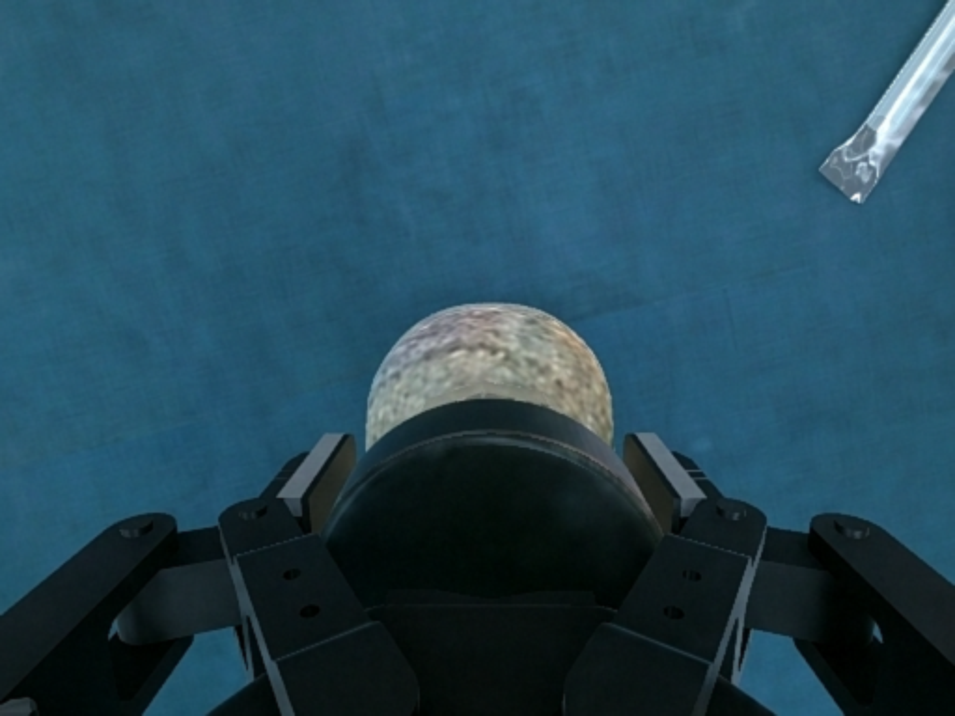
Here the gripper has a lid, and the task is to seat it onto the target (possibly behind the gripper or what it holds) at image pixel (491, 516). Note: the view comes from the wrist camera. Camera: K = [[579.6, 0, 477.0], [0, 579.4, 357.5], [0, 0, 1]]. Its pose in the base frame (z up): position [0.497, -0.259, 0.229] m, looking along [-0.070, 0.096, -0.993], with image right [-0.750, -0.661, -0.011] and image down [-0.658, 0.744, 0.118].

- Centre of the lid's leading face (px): (490, 544)
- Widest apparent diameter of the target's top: 248 px
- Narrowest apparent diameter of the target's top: 236 px
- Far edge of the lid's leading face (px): (493, 673)
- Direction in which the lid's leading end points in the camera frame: [0.01, -0.24, 0.97]
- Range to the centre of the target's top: 14.1 cm
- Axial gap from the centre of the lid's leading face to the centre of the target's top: 14.3 mm
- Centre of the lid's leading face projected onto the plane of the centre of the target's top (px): (489, 517)

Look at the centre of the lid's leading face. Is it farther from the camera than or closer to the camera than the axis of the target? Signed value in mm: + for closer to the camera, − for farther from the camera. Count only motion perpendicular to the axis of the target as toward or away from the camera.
-0.3

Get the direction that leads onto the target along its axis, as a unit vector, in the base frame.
[0.00, 0.00, -1.00]

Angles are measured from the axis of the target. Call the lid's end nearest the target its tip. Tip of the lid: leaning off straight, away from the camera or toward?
Toward

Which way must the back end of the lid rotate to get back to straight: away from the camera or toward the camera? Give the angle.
Toward the camera, 7°

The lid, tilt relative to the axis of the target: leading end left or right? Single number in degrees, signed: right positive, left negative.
0

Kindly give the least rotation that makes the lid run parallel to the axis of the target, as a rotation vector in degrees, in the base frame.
[6, 5, 0]

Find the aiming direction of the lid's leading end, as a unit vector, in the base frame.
[0.08, -0.10, -0.99]
